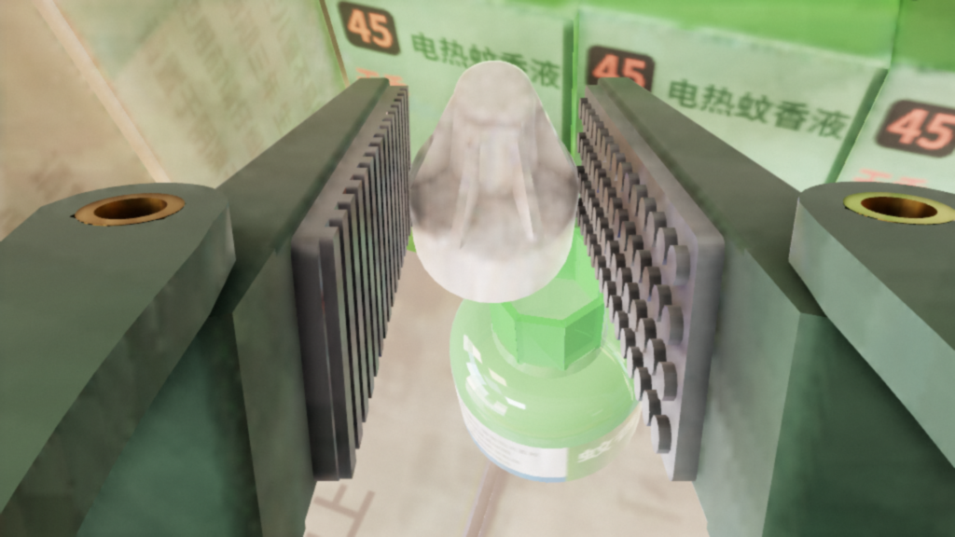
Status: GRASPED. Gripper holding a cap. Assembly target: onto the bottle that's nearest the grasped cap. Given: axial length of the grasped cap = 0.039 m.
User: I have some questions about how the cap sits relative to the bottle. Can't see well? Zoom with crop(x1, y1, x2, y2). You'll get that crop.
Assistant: crop(300, 0, 770, 470)
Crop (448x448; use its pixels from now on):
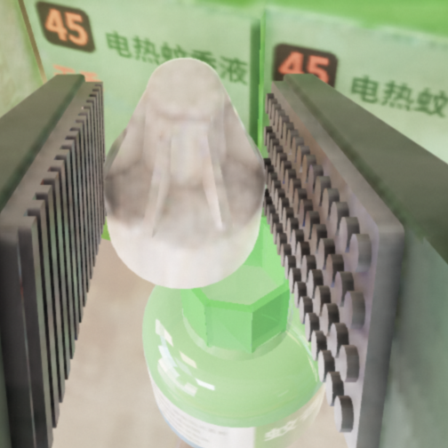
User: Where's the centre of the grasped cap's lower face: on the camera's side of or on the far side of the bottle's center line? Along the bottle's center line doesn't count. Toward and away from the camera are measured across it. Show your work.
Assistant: Lower end at x=183, y=218, bottle at x=237, y=260
Gap along the axis ≈ 5.3 mm
Pushed straight on, it lands at x=185, y=235
Its miss has a component of 28.8 px away from the camera
Scale that way ≈ 4.62 px/mm
Offset = 28.8 / 4.62 = 6.2 mm
Answer: far side
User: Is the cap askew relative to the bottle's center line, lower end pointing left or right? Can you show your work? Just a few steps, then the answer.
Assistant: Lower end at x=183, y=218
30 mm back along its center line: x=184, y=124
If it were straight, that would be at x=169, y=98
The difference has a component of 13.3 px right
At about 6.99 px/mm, that's 13.3 / 6.99 = 1.9 mm
Its back end leans asin(1.9 / 30) = 4° that way, so its lower end points left
Answer: left
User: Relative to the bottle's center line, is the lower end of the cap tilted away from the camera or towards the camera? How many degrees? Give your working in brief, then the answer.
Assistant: Lower end at x=183, y=218
30 mm back along its center line: x=184, y=124
If it were straight, that would be at x=169, y=98
The difference has a component of 24.2 px towards the camera
At about 5.16 px/mm, that's 24.2 / 5.16 = 4.7 mm
Its back end leans asin(4.7 / 30) = 9° that way, so its lower end points away from the camera
Answer: 9 deg away
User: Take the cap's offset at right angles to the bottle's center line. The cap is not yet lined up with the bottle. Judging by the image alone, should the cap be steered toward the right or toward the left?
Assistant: Toward the right
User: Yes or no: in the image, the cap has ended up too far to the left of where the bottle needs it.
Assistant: Yes
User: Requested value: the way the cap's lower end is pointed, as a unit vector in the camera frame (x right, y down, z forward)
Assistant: [0.01, 0.40, 0.92]
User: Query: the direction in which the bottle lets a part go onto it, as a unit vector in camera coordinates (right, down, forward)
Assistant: [0.08, 0.54, 0.84]
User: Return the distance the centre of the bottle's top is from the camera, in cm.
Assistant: 13.5 cm
